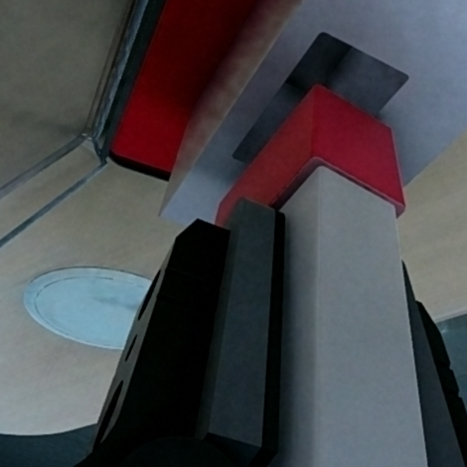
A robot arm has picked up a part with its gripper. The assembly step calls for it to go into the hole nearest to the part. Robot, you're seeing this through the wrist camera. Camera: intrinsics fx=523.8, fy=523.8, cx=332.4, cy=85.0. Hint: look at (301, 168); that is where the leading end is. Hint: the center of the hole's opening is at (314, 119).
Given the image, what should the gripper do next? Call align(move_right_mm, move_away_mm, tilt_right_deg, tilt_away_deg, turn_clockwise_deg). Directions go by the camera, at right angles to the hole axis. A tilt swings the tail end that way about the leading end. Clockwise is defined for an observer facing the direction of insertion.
align(2.0, -9.3, 0, 9, -4)
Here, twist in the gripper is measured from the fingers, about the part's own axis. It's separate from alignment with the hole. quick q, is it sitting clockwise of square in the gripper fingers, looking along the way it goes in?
yes
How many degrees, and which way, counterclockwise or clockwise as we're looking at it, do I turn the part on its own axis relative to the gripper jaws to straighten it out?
7 degrees counterclockwise
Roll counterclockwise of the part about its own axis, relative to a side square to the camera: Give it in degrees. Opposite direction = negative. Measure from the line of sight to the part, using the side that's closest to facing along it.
-31
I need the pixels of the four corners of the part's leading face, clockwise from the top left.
(316, 81), (393, 129), (289, 240), (217, 204)
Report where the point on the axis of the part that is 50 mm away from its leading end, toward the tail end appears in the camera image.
(284, 431)
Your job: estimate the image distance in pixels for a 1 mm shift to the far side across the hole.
3.7
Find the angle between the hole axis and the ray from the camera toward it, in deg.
43°
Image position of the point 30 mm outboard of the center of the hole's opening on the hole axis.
(308, 251)
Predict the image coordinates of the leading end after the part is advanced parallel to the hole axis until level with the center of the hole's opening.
(303, 151)
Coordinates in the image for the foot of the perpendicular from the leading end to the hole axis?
(313, 136)
